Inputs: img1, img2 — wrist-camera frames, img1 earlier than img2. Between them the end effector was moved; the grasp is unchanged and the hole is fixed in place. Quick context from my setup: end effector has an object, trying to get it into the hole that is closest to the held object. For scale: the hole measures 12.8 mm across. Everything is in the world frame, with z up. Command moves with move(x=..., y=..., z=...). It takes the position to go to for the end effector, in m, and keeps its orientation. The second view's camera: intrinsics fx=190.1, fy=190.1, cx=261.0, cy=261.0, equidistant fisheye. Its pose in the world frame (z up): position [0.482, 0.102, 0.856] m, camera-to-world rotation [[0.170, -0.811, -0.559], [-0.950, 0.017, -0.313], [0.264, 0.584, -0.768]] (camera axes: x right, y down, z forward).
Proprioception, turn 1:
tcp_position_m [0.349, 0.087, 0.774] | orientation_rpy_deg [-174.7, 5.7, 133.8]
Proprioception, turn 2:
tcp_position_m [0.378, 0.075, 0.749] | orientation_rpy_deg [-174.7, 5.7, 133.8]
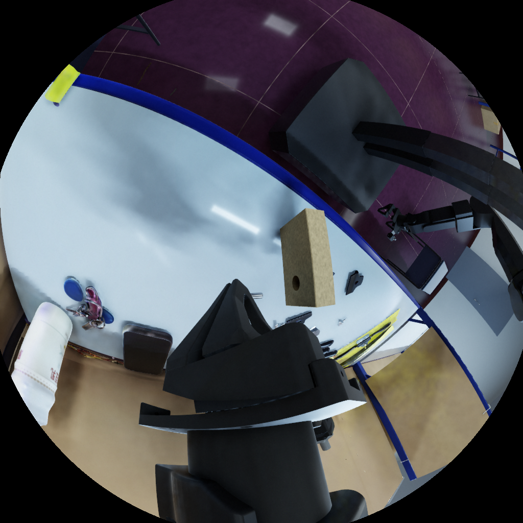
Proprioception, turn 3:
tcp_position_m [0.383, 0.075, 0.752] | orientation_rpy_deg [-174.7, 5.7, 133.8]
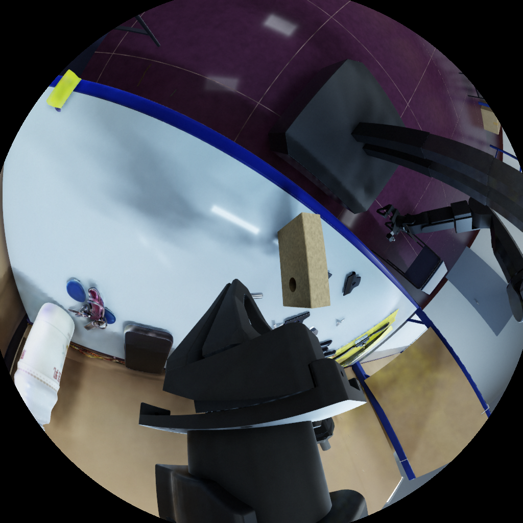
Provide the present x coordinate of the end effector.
0.383
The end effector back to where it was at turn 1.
move(x=0.349, y=0.087, z=0.774)
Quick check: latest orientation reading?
[-174.7, 5.7, 133.8]
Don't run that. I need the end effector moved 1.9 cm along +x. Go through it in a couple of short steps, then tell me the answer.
Now at [0.383, 0.075, 0.752]
Move by [0.019, 0.000, 0.000]
x: 0.383 + 0.019 = 0.402
y: 0.075 + 0.000 = 0.075
z: 0.752 + 0.000 = 0.752
=> move(x=0.402, y=0.075, z=0.752)
